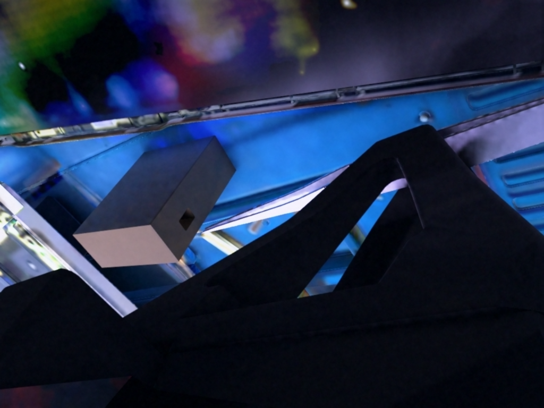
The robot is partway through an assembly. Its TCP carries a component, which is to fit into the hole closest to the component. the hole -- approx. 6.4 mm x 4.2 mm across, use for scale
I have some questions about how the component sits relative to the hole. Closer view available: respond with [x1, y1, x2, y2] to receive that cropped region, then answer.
[140, 160, 290, 310]
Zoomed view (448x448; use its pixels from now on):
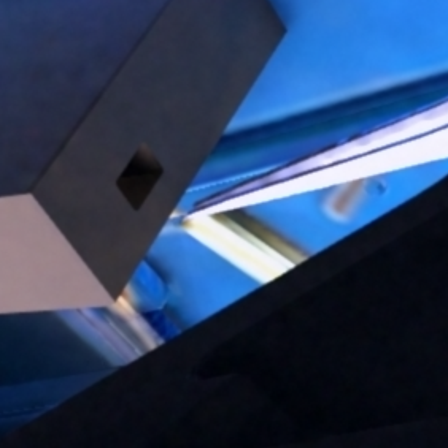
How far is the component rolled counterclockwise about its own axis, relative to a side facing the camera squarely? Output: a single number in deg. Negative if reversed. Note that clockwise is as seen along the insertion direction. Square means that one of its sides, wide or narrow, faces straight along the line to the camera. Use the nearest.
30
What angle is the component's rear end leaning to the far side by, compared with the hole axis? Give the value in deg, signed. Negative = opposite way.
-3
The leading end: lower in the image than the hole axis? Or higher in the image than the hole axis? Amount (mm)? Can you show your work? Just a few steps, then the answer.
Leading end at (192, 209), hole at (140, 176)
Gap along the axis ≈ 0.4 mm
Pushed straight in, it lands at (189, 210)
Its miss has a component of 39.2 px toward the bottom of the picture
Scale that way ≈ 9.66 px/mm
Offset = 39.2 / 9.66 = 4.1 mm
Answer: 4.1 mm lower
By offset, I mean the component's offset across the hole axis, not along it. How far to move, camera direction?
7.0 mm toward the camera.
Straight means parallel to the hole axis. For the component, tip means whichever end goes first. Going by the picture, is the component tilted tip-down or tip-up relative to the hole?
tip-down
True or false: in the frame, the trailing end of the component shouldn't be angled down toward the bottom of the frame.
False
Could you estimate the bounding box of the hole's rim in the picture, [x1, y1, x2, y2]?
[114, 140, 164, 213]
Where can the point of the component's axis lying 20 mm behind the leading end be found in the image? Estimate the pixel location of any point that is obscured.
(336, 162)
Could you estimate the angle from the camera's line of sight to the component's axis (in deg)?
47
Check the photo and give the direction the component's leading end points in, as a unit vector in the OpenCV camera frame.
[-0.78, 0.26, 0.57]
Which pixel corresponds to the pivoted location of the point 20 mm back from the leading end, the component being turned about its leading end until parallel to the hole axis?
(348, 192)
